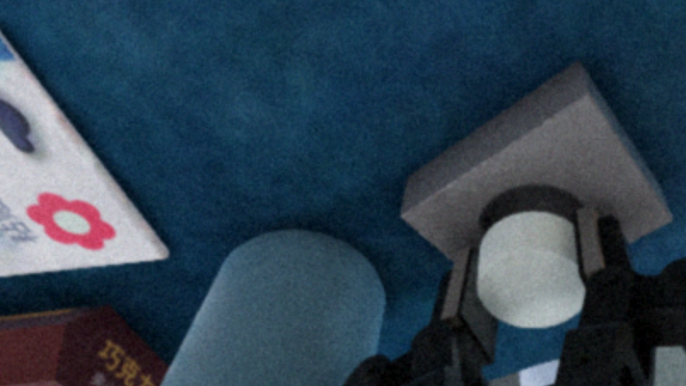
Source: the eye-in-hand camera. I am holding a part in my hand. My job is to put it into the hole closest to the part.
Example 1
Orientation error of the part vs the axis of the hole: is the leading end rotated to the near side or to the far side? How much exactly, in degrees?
far side, 2°
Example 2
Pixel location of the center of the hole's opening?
(533, 229)
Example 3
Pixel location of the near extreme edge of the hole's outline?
(529, 183)
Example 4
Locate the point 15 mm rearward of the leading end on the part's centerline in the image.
(534, 286)
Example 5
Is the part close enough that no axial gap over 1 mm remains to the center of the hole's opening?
no
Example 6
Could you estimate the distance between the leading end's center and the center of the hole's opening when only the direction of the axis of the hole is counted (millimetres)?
10.6 mm
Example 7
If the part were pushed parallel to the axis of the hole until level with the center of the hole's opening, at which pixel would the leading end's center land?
(531, 234)
